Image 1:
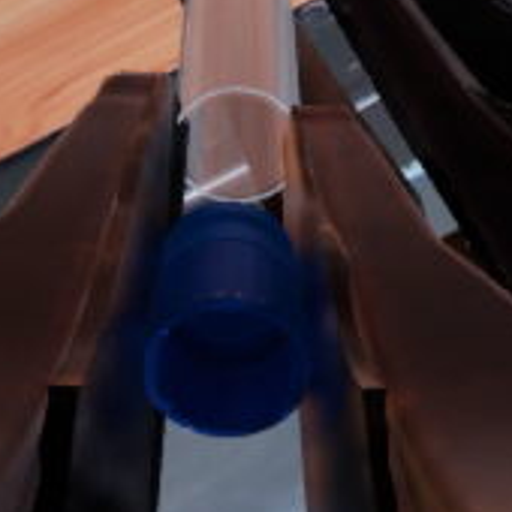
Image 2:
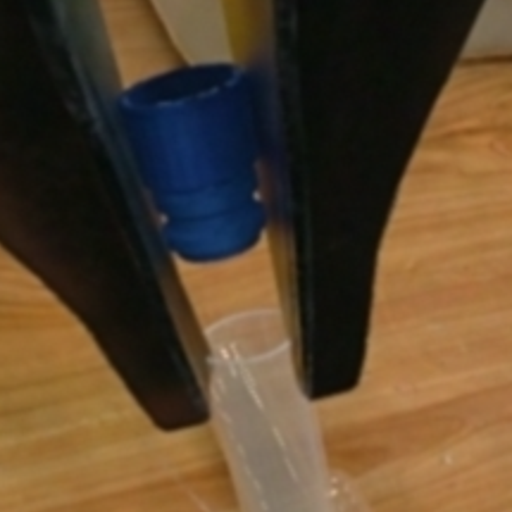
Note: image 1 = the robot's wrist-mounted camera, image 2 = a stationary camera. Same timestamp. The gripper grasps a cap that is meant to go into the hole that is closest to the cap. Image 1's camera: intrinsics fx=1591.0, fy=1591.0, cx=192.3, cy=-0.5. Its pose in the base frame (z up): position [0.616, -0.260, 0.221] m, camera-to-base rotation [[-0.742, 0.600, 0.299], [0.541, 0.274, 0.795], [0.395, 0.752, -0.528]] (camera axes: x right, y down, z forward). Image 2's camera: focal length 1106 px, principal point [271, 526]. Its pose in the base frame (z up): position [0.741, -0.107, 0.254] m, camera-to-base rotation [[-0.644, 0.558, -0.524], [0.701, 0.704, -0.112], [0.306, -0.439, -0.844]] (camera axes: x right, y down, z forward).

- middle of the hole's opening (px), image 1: [236, 146]
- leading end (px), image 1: [228, 247]
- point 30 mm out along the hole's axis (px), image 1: [235, 349]
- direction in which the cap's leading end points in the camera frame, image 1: [0.03, -0.41, 0.91]
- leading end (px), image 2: [219, 244]
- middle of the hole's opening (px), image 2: [247, 335]
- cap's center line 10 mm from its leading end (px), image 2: [196, 151]
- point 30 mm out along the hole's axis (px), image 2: [182, 66]
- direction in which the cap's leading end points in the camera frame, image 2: [0.20, 0.78, 0.59]
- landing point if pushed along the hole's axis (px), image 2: [244, 347]
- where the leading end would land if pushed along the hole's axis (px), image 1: [229, 171]

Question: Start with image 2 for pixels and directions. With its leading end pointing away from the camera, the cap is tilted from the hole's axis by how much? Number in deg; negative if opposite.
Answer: 0

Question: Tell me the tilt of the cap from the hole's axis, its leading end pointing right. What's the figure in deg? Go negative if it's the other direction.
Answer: 0

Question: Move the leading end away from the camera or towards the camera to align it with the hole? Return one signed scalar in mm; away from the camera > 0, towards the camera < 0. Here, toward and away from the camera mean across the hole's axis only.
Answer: 2.7

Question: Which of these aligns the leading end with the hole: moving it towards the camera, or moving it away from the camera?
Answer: away
